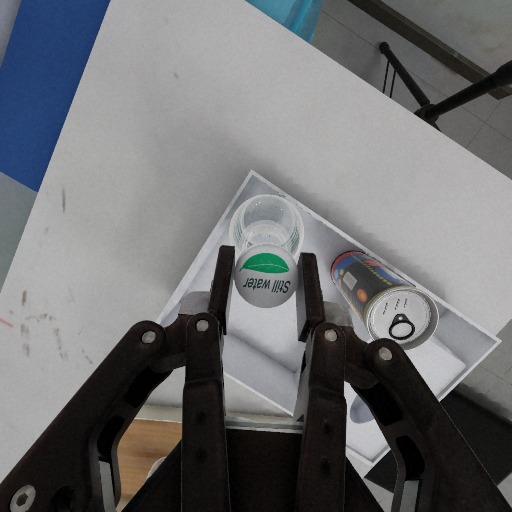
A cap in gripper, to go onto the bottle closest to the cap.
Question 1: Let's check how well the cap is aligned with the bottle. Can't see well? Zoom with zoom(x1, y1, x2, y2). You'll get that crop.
zoom(200, 200, 330, 330)
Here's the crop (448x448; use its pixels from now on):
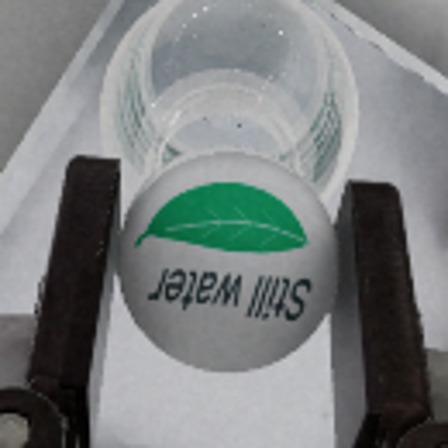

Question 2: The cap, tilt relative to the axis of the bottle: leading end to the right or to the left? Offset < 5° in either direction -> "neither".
neither

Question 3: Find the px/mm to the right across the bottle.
6.3

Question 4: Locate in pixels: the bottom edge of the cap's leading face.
[225, 353]

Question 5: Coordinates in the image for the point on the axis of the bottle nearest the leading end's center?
[221, 189]

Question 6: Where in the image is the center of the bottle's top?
[221, 181]

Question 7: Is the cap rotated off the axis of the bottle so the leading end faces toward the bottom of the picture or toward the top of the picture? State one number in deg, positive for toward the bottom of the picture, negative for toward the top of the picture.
9

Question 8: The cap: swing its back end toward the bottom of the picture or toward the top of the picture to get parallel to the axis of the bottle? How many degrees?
Down, 9°

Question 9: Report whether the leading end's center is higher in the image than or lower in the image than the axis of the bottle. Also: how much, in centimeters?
Lower, 1.0 cm

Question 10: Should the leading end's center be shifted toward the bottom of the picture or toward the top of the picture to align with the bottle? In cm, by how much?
Up, 1.0 cm

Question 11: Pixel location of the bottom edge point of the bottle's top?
[221, 258]

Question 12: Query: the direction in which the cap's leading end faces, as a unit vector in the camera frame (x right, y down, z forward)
[0.00, -0.07, 1.00]

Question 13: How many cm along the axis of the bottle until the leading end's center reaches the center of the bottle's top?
Unclear from nearly end-on: probably 0 to 1 cm. A side view would settle it.

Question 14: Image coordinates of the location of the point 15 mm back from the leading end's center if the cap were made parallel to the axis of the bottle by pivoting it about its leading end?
[223, 281]

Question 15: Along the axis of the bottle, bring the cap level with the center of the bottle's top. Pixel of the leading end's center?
[226, 239]

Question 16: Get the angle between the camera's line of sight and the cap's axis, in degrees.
8°

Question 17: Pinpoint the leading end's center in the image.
[225, 249]
